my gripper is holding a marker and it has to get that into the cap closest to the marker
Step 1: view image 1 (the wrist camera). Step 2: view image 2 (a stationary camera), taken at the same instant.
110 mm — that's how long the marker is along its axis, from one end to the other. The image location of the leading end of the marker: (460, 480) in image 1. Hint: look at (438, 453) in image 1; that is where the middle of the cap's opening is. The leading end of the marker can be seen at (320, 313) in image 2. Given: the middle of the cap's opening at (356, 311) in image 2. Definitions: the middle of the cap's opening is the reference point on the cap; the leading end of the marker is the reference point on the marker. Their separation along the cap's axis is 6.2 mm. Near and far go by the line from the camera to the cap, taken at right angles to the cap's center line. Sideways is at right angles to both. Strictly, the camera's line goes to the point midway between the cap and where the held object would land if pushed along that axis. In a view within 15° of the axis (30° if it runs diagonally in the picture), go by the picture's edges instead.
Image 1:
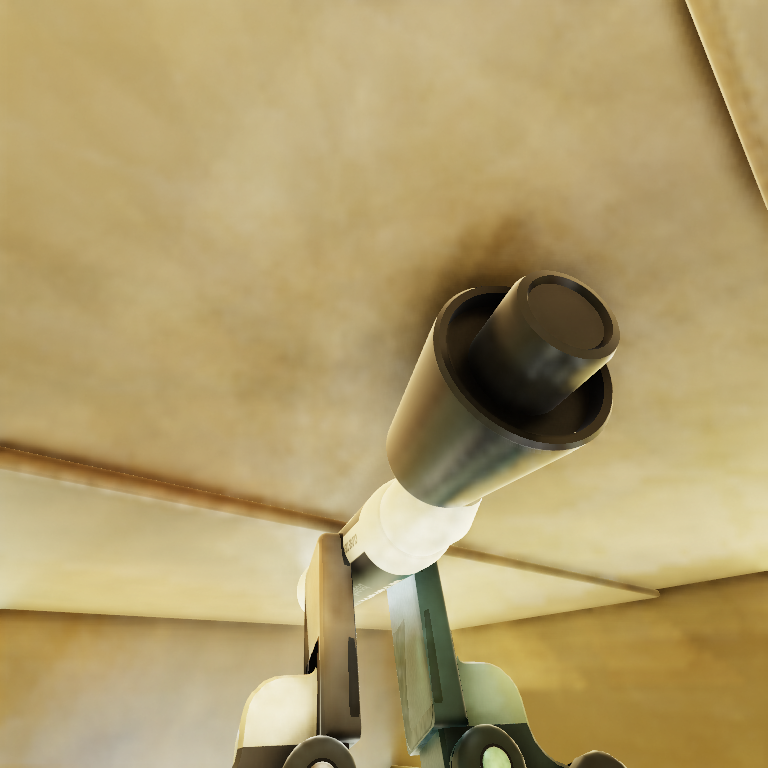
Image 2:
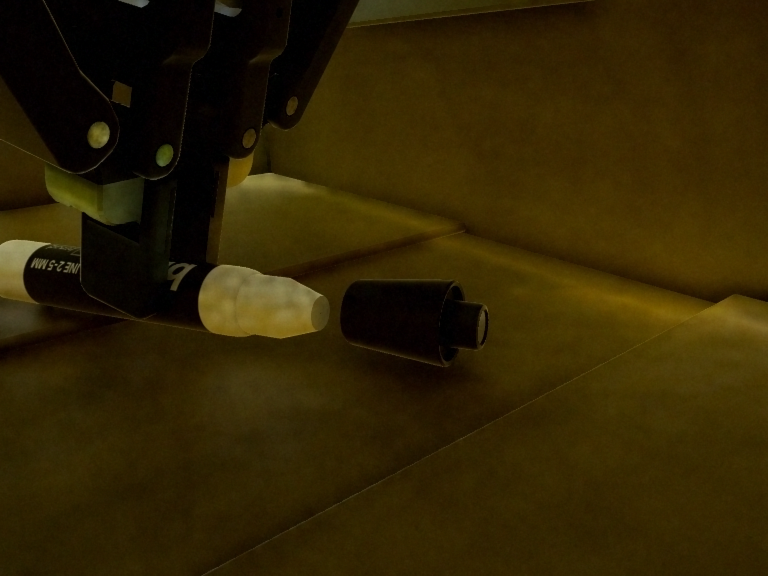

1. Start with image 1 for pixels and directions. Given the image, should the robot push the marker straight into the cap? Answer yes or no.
No. Move the marker 4.8 mm up in the image and 3.5 mm toward the camera. Then push it straight in.
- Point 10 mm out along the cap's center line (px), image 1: (415, 479)
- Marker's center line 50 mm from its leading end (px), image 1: (370, 552)
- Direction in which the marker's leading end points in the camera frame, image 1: [0.29, -0.52, -0.80]
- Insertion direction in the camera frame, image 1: [0.27, -0.52, -0.81]
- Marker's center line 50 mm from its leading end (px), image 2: (159, 290)
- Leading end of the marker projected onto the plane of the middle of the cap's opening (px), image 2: (344, 316)
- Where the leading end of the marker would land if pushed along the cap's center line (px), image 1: (478, 464)
